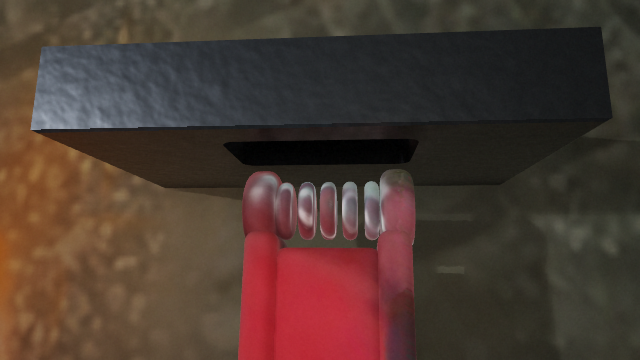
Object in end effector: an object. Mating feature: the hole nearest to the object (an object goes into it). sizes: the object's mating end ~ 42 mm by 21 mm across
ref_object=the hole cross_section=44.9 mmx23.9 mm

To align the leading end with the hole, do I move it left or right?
Left
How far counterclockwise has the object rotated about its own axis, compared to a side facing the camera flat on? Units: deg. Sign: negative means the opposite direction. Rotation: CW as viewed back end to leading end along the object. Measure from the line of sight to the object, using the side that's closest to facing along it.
5
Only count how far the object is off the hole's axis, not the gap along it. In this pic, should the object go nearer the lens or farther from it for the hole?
Nearer
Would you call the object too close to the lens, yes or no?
No
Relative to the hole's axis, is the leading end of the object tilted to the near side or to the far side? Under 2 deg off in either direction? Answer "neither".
Far side
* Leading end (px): (330, 171)
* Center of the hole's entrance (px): (322, 153)
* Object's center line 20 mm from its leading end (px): (329, 247)
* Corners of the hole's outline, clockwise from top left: (219, 142), (420, 138), (408, 163), (244, 165)
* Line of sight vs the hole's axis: 75 deg
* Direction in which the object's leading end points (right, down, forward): [0.01, -0.97, 0.26]
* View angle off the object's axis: 74 deg
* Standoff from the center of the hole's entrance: 2.8 mm
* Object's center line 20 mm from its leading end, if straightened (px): (329, 248)
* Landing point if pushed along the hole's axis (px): (330, 161)
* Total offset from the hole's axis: 8.4 mm
